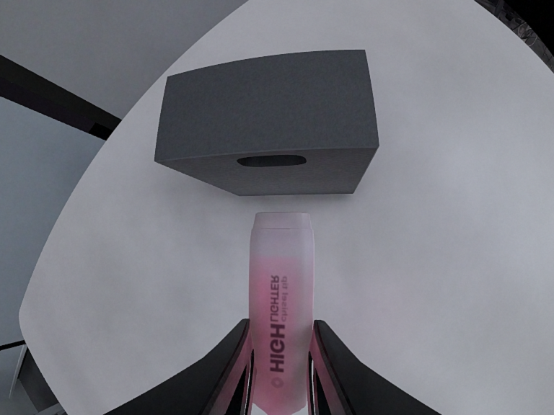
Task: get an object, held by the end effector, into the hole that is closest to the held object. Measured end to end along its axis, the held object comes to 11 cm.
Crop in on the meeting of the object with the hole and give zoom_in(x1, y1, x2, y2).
zoom_in(130, 95, 450, 415)
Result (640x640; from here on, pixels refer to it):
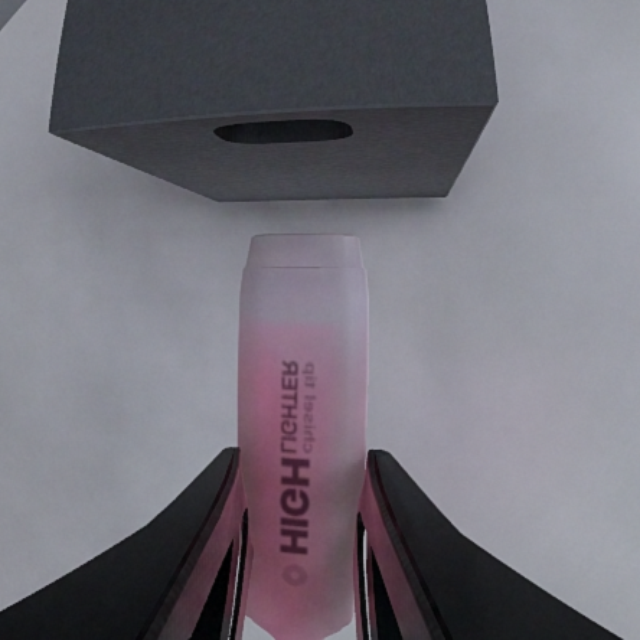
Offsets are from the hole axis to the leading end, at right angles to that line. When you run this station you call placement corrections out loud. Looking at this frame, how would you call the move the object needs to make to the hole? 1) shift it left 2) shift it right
1
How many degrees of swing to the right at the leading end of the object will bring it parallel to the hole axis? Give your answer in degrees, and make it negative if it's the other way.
-1
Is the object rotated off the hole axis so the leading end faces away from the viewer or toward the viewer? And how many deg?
1 degree away
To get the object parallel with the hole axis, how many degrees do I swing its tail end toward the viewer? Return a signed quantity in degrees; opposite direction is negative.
-1
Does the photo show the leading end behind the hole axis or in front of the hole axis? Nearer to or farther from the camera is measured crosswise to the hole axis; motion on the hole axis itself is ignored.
Behind
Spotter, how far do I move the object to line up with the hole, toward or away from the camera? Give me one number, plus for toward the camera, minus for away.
+1.6 mm
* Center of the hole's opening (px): (283, 132)
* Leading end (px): (305, 235)
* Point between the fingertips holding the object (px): (301, 477)
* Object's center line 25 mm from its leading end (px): (303, 368)
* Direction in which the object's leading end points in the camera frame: [0.01, -0.99, 0.11]
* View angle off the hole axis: 74 degrees
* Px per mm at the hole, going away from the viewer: 1.4
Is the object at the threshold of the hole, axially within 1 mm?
No
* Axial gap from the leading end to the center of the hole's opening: 19.5 mm
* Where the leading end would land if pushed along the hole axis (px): (305, 134)
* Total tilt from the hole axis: 1 degree
